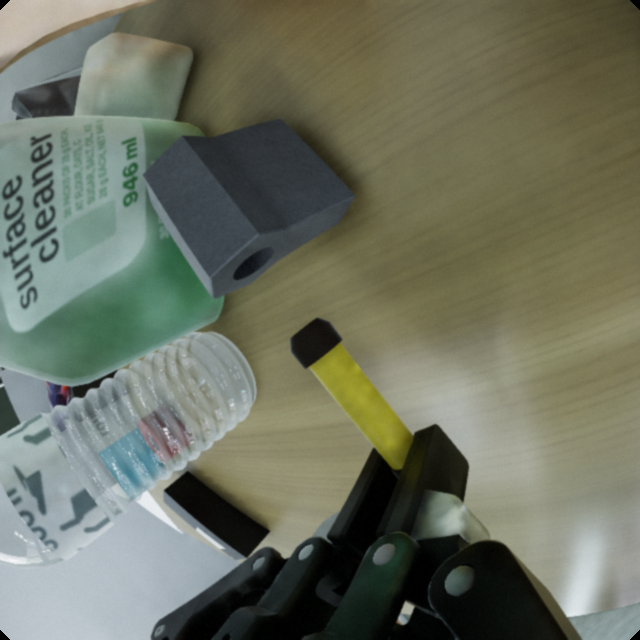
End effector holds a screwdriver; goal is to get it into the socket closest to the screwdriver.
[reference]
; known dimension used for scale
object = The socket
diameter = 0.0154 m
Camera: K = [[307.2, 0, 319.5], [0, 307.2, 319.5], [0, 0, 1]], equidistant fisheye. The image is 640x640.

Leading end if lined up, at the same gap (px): (303, 329)
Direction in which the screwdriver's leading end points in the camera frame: [-0.62, -0.78, 0.03]
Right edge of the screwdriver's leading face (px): (320, 315)
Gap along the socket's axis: 25.0 mm
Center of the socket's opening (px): (254, 263)
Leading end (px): (303, 328)
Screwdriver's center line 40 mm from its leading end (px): (388, 434)
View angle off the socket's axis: 72°
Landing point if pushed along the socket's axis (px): (251, 260)
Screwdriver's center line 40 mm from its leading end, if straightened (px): (387, 435)
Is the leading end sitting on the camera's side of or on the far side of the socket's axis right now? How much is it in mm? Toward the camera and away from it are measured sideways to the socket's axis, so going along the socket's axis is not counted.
Camera's side, 4.0 mm
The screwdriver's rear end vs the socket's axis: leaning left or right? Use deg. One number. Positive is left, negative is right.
-1
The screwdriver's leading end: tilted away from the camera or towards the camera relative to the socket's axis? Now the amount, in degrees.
0°
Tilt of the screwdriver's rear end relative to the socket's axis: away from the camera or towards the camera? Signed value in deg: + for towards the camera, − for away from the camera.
0
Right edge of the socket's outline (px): (274, 248)
